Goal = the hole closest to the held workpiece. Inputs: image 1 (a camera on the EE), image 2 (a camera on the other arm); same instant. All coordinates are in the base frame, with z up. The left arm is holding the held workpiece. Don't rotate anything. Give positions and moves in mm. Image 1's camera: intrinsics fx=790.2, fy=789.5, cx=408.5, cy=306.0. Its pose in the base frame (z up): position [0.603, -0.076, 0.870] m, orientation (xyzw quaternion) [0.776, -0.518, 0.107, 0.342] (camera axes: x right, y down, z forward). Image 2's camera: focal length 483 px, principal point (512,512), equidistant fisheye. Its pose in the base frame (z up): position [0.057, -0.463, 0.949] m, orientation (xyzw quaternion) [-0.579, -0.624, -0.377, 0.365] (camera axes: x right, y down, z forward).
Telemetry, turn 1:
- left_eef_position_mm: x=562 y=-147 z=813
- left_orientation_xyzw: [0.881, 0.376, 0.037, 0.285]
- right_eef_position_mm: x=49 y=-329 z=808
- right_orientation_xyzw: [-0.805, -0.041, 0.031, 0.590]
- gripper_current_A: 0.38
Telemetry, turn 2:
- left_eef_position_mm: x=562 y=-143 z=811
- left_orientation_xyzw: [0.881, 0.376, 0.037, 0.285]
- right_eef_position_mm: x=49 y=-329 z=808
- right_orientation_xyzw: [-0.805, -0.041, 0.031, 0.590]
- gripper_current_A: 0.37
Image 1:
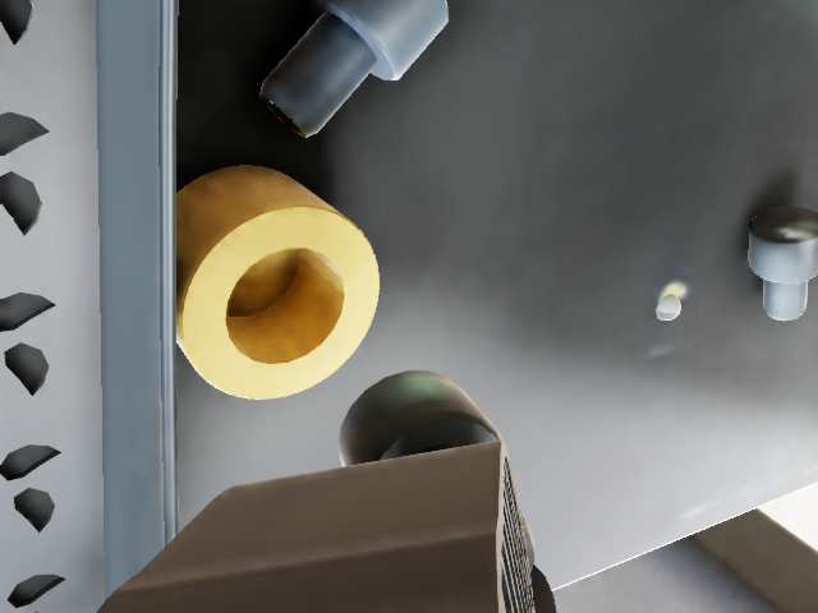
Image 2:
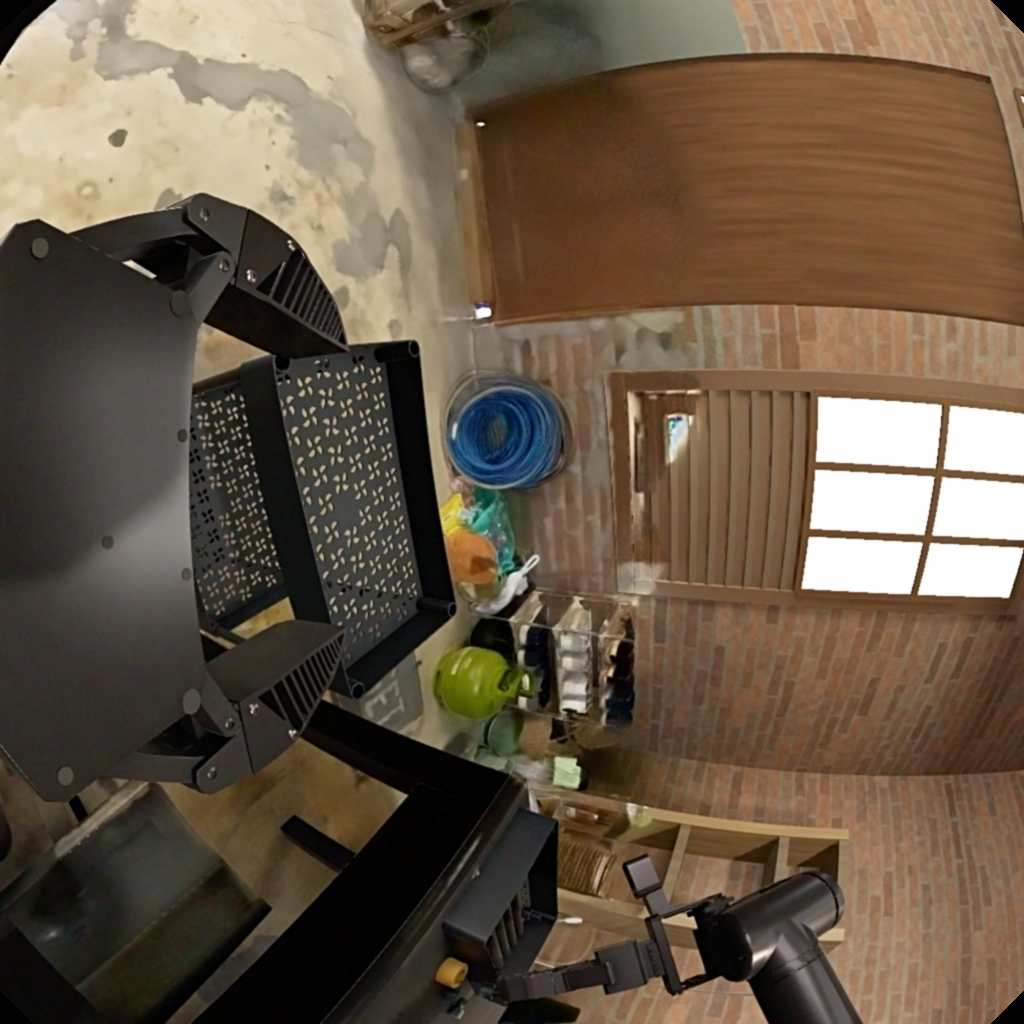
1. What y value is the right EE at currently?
-329
